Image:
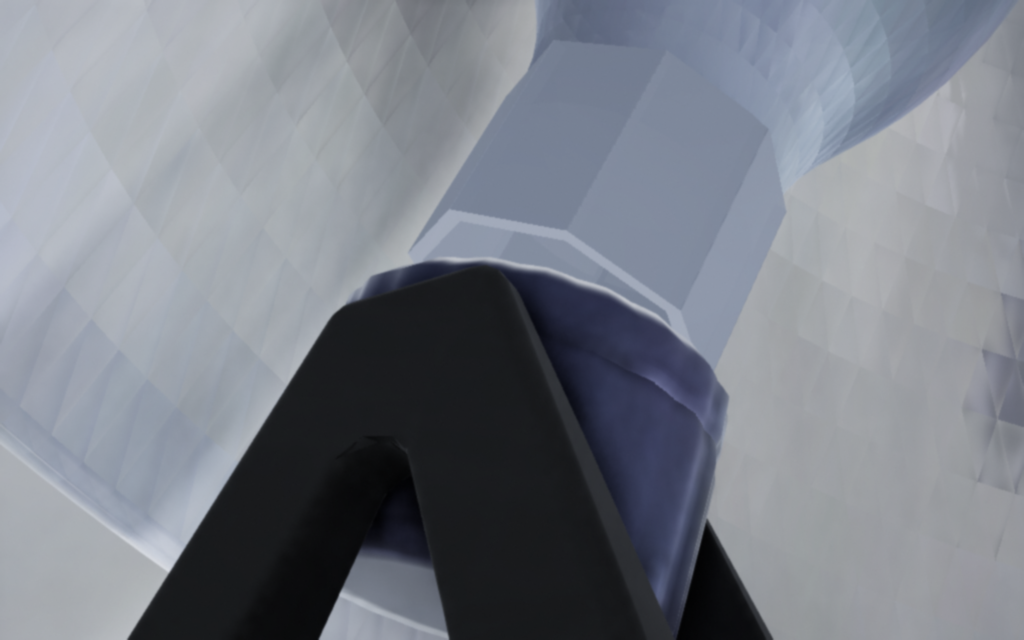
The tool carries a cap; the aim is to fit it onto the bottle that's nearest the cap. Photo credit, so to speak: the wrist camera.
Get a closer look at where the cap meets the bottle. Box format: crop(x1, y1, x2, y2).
crop(170, 10, 780, 620)
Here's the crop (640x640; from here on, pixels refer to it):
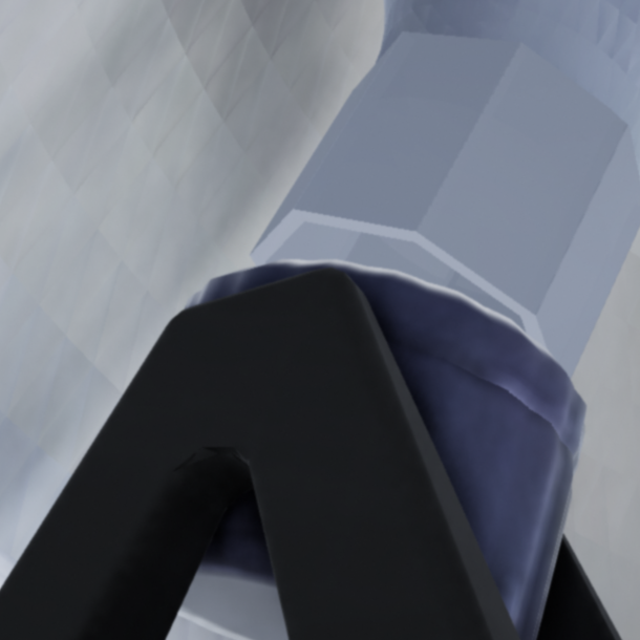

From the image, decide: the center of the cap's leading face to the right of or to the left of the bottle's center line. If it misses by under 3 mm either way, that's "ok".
ok

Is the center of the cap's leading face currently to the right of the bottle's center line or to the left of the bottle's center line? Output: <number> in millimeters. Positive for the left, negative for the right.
-0.1

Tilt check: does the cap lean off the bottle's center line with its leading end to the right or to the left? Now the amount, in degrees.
Left, 10.5°

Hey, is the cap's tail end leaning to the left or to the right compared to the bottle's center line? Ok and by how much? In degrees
Right, 10.5°

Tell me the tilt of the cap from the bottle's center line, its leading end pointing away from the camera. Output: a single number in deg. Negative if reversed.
-0.6

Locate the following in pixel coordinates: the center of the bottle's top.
(403, 324)

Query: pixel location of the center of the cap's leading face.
(388, 355)

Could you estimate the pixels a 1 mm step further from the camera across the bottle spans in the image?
5.2

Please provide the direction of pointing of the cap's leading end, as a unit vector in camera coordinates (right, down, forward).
[0.28, -0.86, 0.42]

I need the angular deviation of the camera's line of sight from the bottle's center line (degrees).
63.4°

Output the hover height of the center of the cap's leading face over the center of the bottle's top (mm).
3.2 mm

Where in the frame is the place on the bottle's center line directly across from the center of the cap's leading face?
(387, 354)

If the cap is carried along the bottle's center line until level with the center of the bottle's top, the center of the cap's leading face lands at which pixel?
(404, 325)
